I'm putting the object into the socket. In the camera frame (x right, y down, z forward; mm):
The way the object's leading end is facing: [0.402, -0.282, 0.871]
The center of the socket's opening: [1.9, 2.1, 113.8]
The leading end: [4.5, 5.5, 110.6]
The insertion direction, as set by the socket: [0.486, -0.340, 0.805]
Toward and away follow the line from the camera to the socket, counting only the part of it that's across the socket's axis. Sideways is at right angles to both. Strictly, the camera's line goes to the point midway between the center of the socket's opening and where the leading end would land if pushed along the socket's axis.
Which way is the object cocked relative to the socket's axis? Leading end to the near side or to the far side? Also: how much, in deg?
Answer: 7° to the far side
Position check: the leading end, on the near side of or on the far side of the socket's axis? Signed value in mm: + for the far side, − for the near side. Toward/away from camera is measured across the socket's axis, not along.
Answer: -2
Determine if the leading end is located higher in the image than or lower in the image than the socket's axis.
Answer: lower
